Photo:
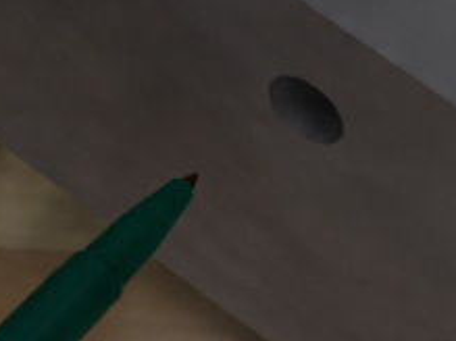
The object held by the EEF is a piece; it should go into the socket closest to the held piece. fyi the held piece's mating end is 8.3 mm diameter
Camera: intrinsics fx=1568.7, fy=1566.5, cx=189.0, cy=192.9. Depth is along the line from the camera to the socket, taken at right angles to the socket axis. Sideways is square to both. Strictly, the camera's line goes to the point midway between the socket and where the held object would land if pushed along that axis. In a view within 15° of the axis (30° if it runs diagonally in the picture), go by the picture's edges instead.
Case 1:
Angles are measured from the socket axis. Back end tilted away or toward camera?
toward
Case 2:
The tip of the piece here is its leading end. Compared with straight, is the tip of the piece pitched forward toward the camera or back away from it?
The tip is pitched back away from the camera.
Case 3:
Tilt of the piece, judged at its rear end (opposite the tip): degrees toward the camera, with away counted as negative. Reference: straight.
6°
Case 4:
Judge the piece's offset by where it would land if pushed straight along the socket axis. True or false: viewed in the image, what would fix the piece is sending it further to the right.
True
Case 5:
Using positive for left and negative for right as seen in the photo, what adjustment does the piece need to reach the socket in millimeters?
-5 mm
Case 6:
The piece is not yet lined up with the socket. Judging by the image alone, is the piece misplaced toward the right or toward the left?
Toward the left
